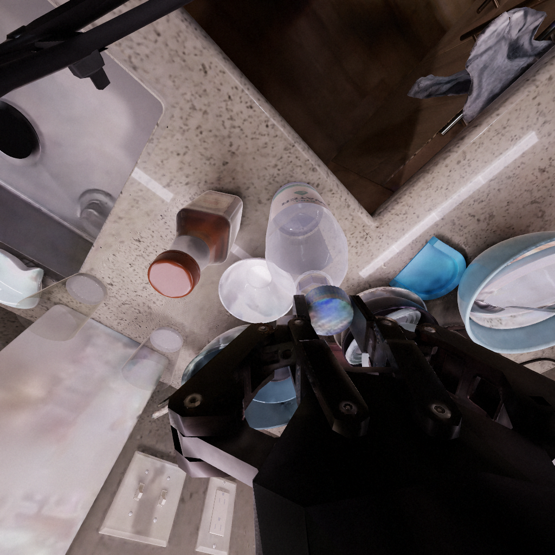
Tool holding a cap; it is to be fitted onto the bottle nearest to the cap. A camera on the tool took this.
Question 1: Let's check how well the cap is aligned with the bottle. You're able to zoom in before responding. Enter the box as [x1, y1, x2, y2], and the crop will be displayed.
[270, 270, 370, 370]
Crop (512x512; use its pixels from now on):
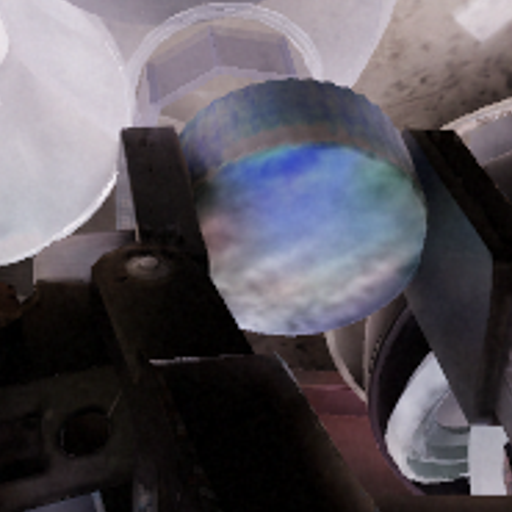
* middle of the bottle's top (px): (235, 148)
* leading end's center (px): (283, 177)
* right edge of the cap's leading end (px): (406, 150)
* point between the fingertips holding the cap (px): (280, 194)
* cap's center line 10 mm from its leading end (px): (295, 225)
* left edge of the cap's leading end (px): (163, 202)
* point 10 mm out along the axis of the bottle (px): (245, 193)
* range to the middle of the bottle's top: 17.2 cm
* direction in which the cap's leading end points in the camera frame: [0.01, -0.52, 0.85]
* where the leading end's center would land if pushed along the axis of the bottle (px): (278, 161)

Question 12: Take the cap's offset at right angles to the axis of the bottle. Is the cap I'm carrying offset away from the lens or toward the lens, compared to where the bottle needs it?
It's offset away from the lens.

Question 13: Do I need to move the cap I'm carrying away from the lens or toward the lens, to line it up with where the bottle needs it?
I need to move it toward the lens.
